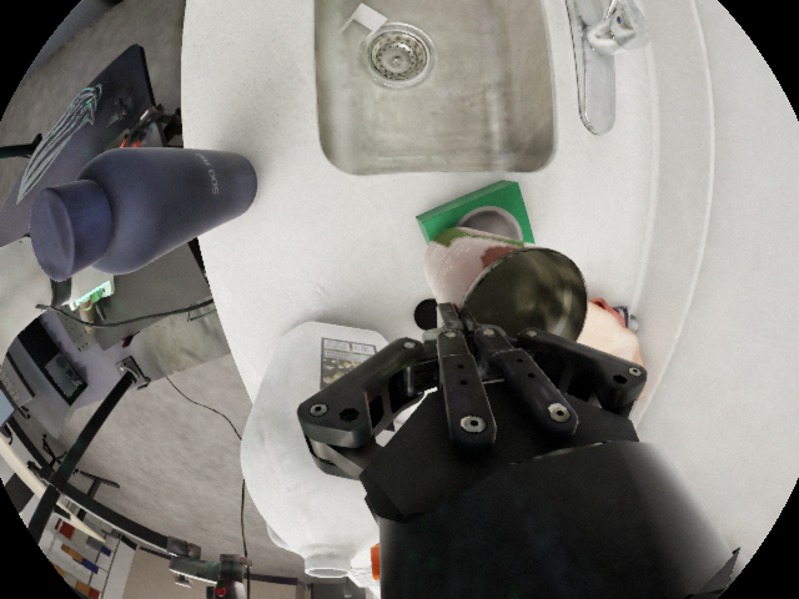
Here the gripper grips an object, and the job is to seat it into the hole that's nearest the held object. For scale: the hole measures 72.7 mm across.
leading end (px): (457, 261)
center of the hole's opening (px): (487, 246)
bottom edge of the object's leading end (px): (455, 294)
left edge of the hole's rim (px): (453, 246)
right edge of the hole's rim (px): (519, 246)
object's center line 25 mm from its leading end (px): (465, 268)
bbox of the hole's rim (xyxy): [453, 210, 519, 280]
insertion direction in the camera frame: [-0.13, -0.41, 0.90]
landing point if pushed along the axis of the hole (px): (456, 260)
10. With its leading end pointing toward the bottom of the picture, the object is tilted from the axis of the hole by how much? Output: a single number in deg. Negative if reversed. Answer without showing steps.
3
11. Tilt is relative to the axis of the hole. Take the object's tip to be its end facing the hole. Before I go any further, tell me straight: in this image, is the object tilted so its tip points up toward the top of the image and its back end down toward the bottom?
No
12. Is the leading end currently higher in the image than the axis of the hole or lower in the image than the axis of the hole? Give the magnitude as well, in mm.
15 mm lower
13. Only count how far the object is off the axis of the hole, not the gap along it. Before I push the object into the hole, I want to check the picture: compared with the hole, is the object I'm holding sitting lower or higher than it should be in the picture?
lower
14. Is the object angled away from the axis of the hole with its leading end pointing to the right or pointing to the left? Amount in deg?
1° right
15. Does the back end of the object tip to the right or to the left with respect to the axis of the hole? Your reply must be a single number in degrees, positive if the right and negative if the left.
-1
